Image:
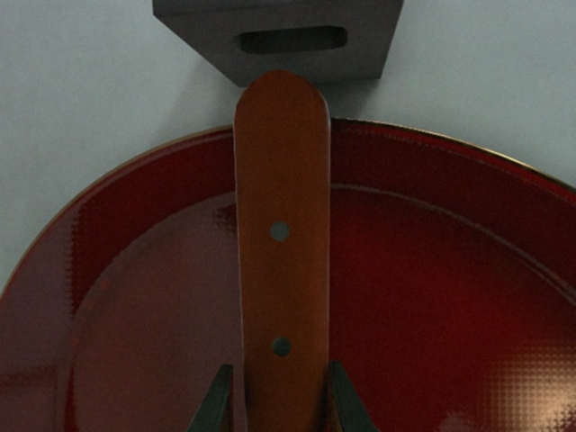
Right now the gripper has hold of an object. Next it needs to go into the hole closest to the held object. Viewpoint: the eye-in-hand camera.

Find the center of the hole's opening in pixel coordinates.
(291, 41)
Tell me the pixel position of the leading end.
(281, 78)
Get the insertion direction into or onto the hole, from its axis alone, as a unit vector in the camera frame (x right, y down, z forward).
[-0.02, -1.00, -0.08]
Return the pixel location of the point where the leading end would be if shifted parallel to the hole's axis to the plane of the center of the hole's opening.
(281, 51)
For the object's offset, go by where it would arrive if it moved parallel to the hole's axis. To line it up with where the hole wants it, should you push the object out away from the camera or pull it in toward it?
Pull in
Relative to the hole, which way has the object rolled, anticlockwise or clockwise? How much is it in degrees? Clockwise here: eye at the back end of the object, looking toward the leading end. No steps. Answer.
0°
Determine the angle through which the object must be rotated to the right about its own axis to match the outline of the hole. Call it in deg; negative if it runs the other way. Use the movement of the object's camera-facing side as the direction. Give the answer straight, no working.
0
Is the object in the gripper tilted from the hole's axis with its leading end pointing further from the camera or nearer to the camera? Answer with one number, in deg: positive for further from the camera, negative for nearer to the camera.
+5
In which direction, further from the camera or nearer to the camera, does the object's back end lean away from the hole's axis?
Nearer
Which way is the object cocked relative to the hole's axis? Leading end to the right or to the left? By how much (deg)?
0°
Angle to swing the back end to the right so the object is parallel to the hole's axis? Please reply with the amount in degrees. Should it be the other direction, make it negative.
0
